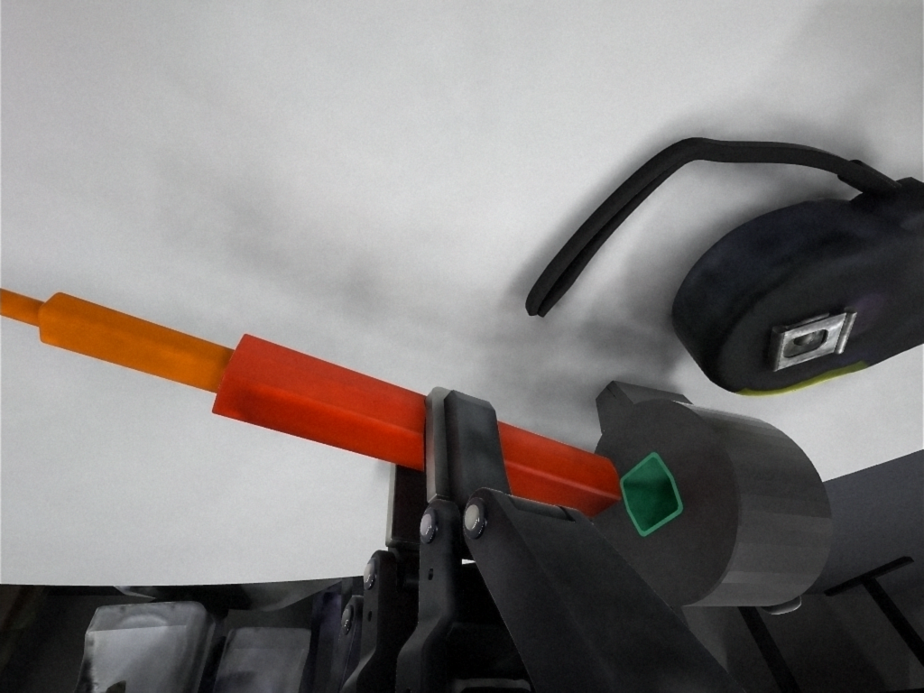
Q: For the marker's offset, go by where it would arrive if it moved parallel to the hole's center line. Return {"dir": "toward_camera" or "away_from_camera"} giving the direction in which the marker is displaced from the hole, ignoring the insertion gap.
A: {"dir": "away_from_camera"}

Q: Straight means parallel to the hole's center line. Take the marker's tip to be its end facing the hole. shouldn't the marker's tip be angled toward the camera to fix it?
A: yes

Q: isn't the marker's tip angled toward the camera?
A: no

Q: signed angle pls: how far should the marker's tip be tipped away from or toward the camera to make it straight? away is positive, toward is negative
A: -6°

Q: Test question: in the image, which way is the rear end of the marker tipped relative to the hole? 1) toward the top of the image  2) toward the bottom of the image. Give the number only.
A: 1

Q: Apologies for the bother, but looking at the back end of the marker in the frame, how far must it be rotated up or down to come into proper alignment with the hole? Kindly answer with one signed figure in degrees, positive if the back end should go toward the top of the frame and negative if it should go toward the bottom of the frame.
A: -8°
